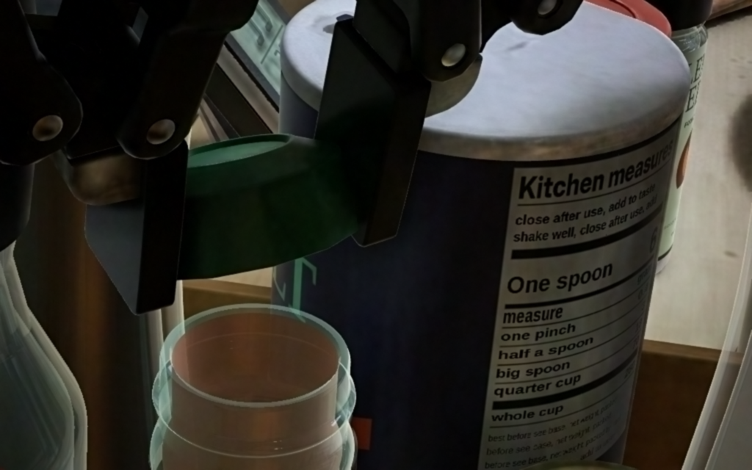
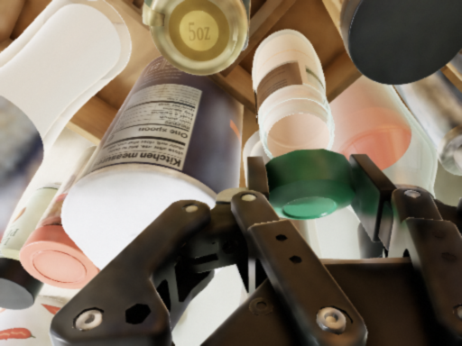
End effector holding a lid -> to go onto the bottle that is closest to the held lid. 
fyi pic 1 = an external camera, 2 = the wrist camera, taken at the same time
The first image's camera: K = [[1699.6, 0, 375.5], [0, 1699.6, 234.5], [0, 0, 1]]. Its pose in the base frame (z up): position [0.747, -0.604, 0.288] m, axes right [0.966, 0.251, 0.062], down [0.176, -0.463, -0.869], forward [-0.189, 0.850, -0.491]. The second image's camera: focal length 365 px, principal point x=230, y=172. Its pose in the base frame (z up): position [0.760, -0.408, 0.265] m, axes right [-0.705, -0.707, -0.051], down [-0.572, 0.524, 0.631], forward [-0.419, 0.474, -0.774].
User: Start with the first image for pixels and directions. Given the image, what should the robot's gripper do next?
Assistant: Swing the lid's back end 13 deg to the right and 17 deg nearer to the camera, pivoting on its leading end. Move the lid 0.0022 m to the right and 0.0021 m nearer to the camera. Then push it straight on.
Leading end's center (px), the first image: x=246, y=246
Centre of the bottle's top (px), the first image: x=255, y=352
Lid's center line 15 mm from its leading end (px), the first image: x=229, y=164
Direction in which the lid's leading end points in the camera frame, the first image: [0.18, 0.96, 0.22]
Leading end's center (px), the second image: x=303, y=173
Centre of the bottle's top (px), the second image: x=298, y=141
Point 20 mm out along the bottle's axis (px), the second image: x=302, y=166
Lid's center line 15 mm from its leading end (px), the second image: x=308, y=203
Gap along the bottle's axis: 0.0212 m
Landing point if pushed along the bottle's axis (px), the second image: x=299, y=146
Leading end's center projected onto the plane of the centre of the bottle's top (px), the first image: x=243, y=346
